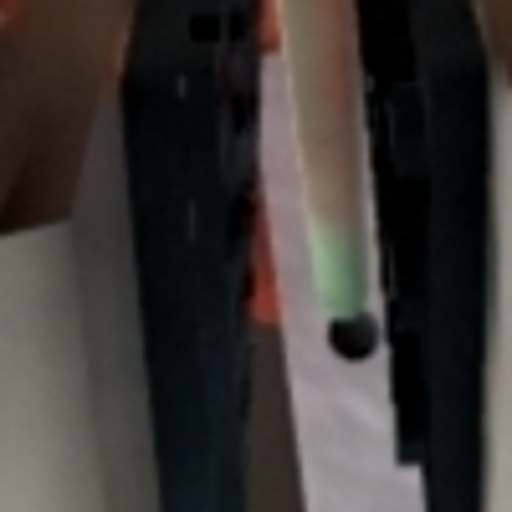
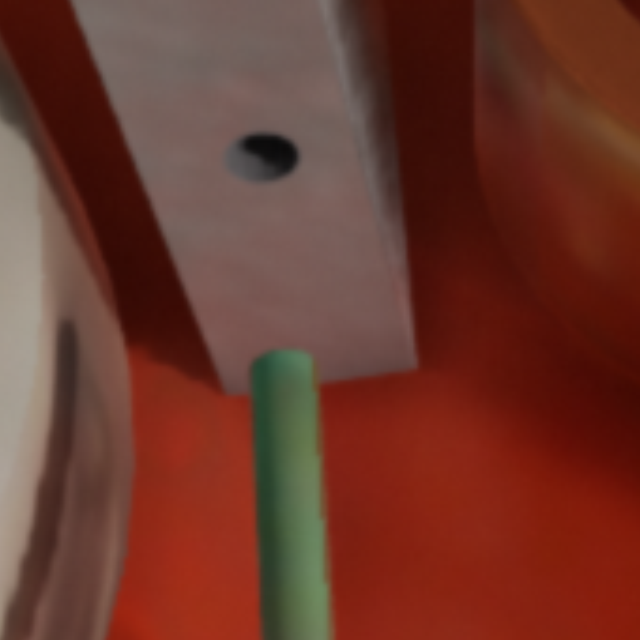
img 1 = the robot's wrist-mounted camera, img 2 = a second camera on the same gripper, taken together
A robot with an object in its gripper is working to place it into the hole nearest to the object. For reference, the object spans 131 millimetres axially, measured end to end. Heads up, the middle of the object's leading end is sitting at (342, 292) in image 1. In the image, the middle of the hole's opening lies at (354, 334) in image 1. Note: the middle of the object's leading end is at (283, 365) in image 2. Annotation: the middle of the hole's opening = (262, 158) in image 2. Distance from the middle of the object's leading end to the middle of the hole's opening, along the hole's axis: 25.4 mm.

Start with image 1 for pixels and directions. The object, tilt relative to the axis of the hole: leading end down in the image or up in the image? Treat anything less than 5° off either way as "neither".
neither
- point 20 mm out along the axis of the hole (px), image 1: (351, 304)
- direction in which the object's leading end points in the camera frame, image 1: [0.04, 0.35, 0.93]
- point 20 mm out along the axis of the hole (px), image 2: (270, 318)
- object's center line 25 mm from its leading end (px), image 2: (295, 598)
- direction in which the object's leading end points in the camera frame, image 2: [-0.02, -0.89, 0.45]
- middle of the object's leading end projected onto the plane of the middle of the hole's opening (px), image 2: (272, 159)
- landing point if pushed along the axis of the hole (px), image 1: (347, 331)
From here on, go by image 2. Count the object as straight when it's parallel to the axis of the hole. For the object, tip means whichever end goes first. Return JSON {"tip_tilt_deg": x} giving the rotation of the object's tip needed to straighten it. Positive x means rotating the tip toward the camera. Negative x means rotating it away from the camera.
{"tip_tilt_deg": -3.6}
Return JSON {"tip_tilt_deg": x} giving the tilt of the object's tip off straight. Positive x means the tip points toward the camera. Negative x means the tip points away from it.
{"tip_tilt_deg": 3.6}
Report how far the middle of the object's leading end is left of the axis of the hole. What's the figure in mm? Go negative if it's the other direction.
-1
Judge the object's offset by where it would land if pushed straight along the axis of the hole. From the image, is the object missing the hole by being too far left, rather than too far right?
No
